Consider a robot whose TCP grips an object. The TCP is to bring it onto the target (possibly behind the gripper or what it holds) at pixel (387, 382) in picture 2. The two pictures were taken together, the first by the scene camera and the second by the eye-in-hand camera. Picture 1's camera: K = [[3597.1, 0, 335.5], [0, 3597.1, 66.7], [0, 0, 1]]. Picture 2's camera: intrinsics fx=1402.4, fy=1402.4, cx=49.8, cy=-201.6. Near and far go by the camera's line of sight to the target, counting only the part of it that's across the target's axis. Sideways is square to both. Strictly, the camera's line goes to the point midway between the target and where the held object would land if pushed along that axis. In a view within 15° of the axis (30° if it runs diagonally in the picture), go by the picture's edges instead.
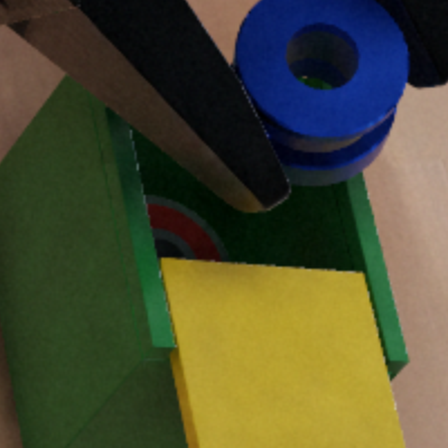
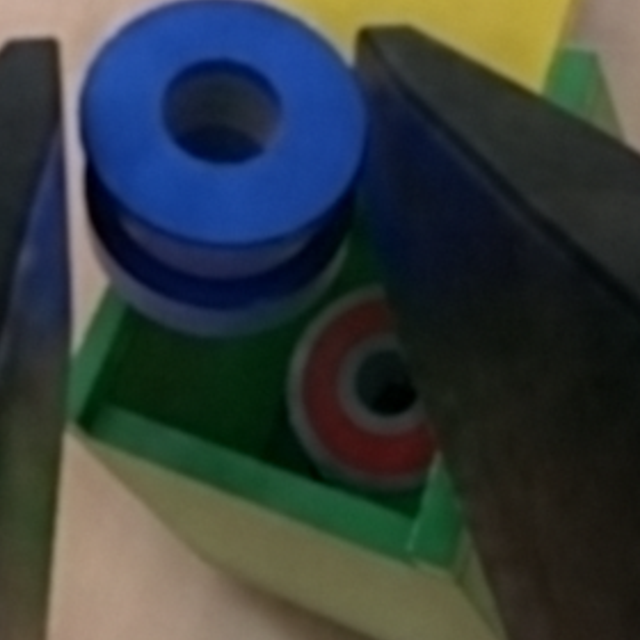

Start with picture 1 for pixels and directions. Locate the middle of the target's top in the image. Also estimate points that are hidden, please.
(164, 259)
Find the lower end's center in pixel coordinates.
(307, 109)
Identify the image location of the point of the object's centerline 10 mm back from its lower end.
(318, 71)
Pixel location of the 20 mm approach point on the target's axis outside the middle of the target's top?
(236, 173)
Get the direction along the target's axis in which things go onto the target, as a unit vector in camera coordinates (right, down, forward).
[-0.46, 0.55, 0.70]
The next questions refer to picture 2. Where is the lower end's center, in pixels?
(215, 208)
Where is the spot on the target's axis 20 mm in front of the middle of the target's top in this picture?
(317, 276)
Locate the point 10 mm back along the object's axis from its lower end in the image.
(219, 140)
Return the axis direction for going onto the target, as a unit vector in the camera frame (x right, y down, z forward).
[0.43, 0.68, 0.60]
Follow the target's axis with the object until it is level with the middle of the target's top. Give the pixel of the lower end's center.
(342, 387)
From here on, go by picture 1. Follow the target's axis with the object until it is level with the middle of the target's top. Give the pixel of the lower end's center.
(189, 250)
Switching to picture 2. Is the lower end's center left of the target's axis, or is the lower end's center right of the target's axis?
Left
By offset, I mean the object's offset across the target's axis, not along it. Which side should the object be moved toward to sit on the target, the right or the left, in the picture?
right
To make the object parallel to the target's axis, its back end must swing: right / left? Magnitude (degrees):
Left, 22.2°
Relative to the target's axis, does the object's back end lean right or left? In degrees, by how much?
Right, 22.2°
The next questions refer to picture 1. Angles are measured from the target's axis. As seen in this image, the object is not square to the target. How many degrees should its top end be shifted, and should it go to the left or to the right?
10.5 degrees, to the right
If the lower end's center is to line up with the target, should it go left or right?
Left
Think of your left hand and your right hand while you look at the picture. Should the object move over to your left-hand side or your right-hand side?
It should move over to the left-hand side.
